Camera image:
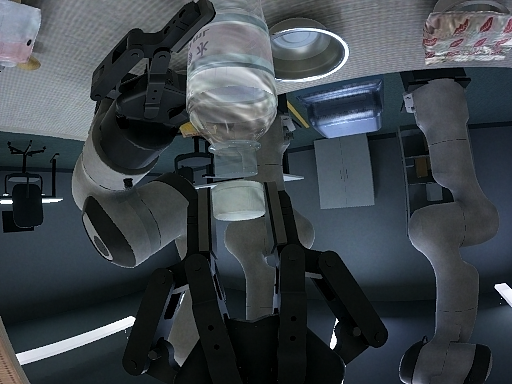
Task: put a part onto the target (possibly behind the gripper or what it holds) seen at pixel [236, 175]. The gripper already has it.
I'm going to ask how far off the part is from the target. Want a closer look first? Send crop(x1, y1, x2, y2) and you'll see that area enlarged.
crop(200, 140, 300, 240)
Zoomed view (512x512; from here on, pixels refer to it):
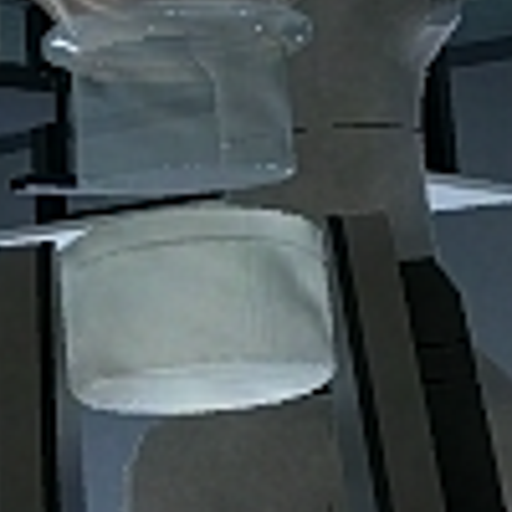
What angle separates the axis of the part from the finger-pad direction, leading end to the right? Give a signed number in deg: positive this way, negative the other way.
1
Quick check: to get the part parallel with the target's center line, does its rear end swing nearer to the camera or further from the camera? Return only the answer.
Further
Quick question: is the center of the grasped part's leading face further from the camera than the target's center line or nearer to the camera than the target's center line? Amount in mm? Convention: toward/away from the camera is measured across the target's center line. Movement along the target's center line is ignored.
Can't tell exactly from this view: probably between 7 mm nearer and 14 mm further. A closer look or another angle would help.
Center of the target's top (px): (186, 182)
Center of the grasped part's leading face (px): (191, 251)
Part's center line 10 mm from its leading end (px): (197, 336)
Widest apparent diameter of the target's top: 218 px
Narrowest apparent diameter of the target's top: 26 px
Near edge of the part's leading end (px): (187, 207)
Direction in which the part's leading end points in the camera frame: [-0.10, -0.96, 0.27]
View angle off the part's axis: 73°
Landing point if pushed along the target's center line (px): (185, 183)
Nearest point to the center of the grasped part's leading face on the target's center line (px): (191, 251)
